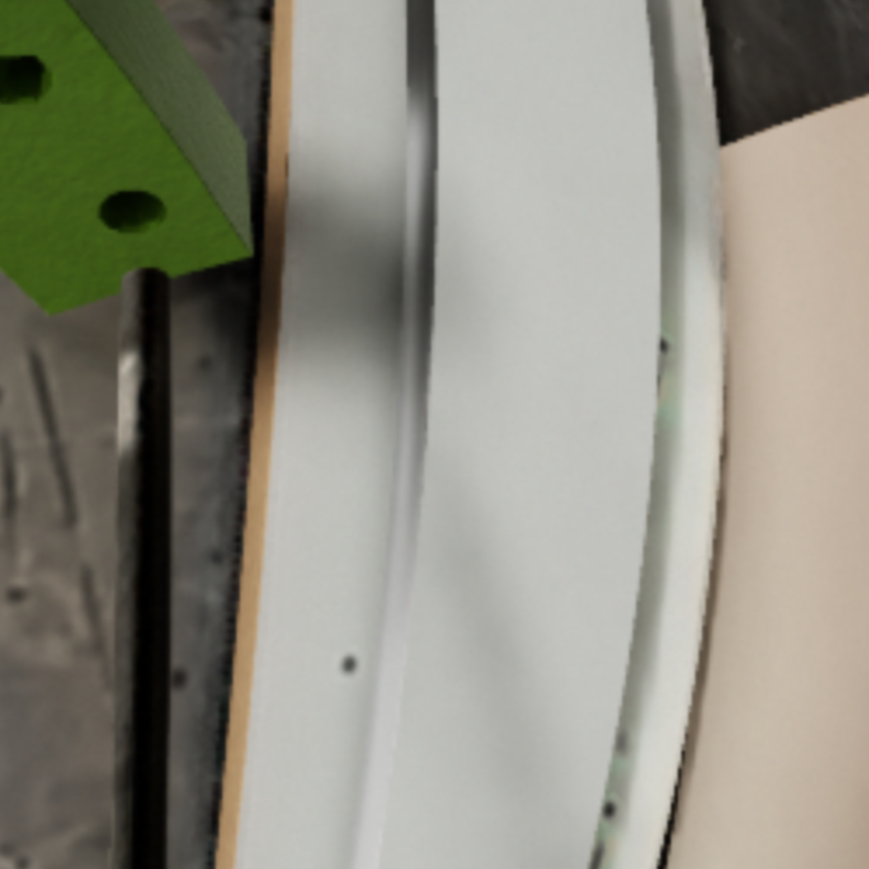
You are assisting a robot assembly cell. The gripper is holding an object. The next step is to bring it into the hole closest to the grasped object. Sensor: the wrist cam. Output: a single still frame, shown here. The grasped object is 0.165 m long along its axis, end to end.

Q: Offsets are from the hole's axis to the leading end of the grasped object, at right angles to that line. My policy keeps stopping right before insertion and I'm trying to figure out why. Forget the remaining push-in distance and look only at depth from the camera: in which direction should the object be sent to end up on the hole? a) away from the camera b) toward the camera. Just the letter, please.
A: a

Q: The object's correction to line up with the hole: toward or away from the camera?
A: Away

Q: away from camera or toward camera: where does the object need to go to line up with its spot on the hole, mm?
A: away from camera, 6 mm

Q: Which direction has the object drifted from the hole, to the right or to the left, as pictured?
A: It has drifted to the right.

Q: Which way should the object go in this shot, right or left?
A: It should go left.

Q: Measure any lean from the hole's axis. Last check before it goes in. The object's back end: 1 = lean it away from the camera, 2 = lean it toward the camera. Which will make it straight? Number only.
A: 2

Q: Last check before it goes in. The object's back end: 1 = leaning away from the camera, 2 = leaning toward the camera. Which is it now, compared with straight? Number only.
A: 1
